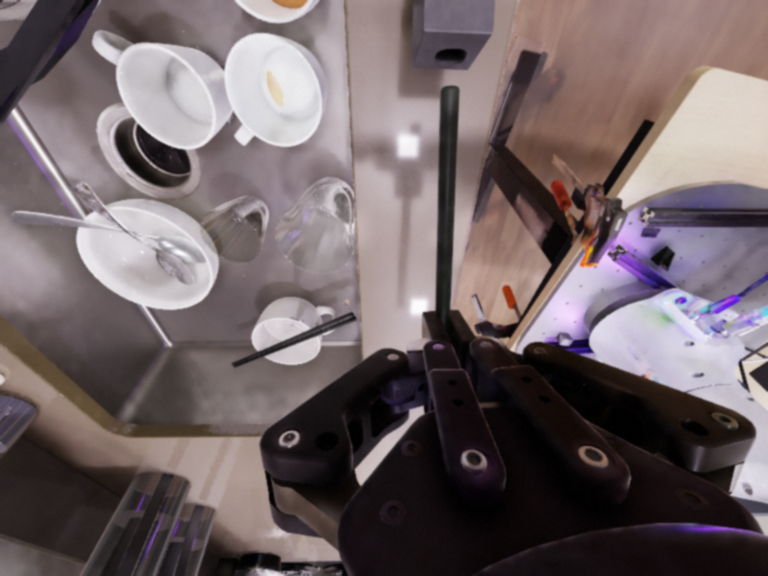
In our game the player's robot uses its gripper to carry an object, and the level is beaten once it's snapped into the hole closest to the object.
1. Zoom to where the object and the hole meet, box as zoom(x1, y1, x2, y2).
zoom(330, 10, 530, 210)
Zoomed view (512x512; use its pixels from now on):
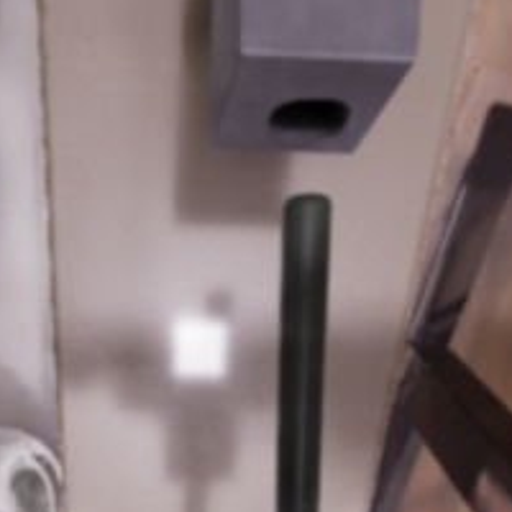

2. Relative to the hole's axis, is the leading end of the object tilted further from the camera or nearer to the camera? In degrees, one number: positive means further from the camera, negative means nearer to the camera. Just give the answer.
-6.5

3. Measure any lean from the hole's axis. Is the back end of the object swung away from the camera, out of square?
Yes

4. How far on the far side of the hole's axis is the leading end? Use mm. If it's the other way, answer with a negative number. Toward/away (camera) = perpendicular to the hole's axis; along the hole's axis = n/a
-8.3
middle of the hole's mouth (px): (308, 120)
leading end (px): (306, 197)
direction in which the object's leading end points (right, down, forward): [-0.03, -0.95, -0.31]
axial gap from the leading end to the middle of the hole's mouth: 14.6 mm
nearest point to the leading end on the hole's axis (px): (304, 218)
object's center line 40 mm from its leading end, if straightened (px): (296, 461)
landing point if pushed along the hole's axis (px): (310, 93)
